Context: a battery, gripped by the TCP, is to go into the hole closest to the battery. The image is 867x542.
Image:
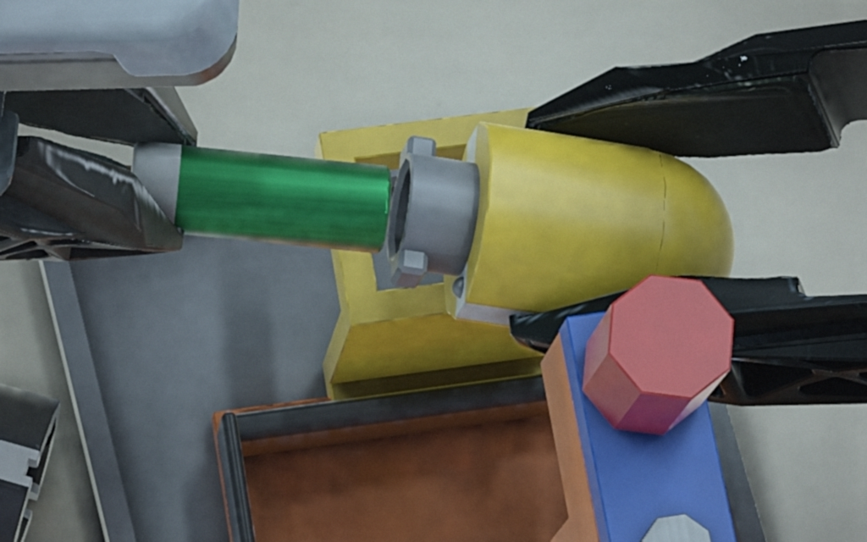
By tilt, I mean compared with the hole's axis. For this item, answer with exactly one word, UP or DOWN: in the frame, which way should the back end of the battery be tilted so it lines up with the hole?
UP
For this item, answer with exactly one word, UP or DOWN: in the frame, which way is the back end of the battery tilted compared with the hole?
DOWN
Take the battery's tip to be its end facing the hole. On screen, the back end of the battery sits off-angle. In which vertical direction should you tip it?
Up
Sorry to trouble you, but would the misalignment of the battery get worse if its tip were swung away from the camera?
No
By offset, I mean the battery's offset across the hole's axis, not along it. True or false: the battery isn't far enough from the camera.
True
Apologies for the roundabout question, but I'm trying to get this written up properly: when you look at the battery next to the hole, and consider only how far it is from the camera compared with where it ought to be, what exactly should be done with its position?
Move it farther from the camera
